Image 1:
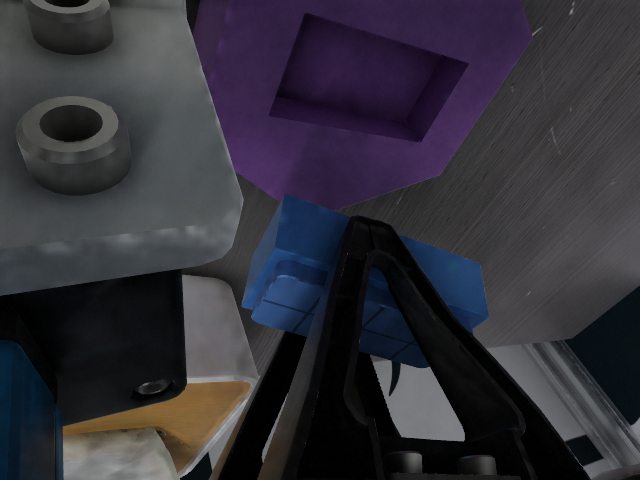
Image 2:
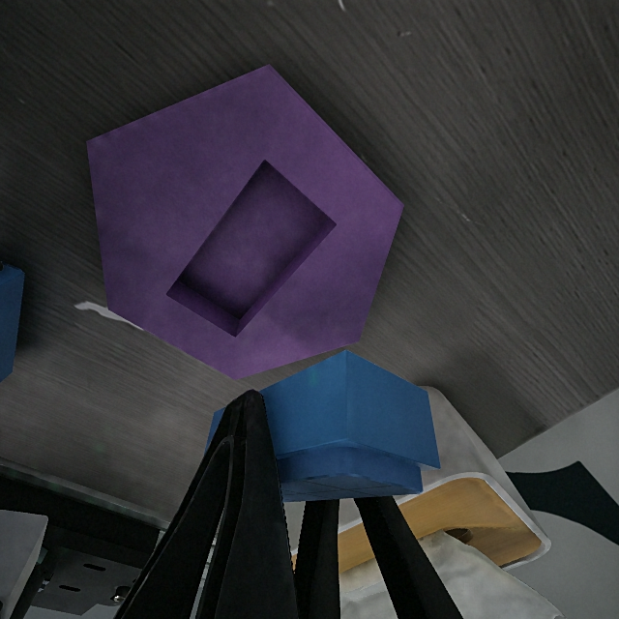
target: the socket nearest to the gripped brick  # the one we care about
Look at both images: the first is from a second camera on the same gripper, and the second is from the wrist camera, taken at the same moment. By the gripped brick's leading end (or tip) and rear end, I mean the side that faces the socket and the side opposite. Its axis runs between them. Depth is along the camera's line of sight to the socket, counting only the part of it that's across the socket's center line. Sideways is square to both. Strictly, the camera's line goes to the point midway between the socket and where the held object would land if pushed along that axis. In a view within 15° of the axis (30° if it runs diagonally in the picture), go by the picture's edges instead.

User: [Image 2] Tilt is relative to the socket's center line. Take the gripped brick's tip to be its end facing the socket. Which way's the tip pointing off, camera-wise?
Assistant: Toward the camera.
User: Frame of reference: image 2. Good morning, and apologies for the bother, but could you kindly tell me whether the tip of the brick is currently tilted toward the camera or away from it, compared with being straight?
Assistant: Toward
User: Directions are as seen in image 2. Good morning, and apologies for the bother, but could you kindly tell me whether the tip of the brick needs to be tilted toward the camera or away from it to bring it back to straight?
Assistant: Away
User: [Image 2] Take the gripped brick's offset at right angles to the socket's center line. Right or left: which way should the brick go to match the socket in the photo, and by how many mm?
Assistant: Left, 23.4 mm
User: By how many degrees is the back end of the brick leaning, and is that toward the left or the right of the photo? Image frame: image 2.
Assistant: 4°, toward the left.
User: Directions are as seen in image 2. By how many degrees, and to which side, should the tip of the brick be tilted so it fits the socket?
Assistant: 4° to the left
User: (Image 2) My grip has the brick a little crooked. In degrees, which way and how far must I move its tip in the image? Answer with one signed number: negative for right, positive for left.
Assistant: 4°
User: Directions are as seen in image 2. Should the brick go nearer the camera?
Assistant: Yes
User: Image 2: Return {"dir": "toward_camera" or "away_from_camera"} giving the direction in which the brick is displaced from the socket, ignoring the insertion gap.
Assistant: {"dir": "away_from_camera"}
